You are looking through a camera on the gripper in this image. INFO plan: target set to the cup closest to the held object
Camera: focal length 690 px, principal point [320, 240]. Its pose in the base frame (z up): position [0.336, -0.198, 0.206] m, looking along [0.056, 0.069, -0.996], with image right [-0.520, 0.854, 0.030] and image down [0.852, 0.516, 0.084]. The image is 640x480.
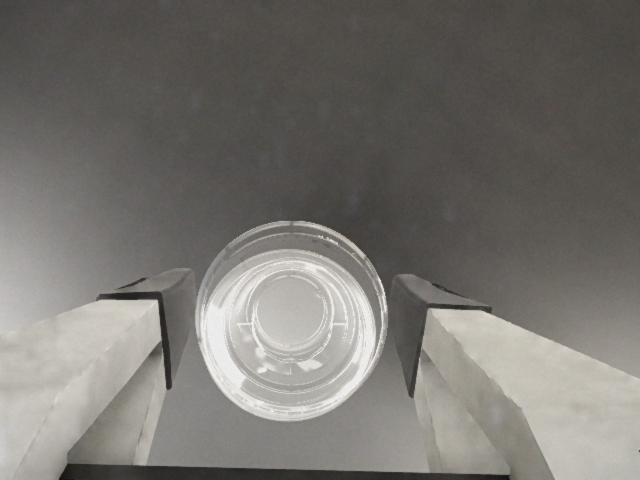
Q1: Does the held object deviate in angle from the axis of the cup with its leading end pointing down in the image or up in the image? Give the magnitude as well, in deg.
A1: down, 1°
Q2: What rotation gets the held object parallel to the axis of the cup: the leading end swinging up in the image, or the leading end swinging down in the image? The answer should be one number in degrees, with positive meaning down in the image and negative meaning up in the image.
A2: -1
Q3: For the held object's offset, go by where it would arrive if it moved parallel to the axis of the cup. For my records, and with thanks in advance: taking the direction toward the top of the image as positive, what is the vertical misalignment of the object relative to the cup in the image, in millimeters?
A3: +5 mm
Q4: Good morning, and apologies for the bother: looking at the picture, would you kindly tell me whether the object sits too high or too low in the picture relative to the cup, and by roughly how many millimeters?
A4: Too high, by 5 mm
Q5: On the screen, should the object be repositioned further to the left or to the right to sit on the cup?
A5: It should be repositioned further to the left.
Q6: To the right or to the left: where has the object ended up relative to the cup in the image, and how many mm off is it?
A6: To the right, 1 mm
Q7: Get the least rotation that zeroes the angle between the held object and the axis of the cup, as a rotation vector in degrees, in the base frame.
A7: [0, 1, 0]
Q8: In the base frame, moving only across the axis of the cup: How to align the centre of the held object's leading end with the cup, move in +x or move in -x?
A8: +x
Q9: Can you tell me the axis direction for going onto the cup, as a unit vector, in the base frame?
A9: [0.00, 0.00, -1.00]
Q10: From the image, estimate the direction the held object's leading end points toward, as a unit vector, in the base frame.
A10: [0.02, 0.01, -1.00]
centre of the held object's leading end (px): [292, 318]
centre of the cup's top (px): [288, 337]
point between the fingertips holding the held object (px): [292, 307]
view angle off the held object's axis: 10°
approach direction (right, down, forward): [-0.03, -0.08, 1.00]
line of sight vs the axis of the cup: 13°
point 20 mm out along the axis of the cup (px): [287, 357]
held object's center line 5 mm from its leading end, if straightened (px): [291, 322]
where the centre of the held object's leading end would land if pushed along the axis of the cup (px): [292, 316]
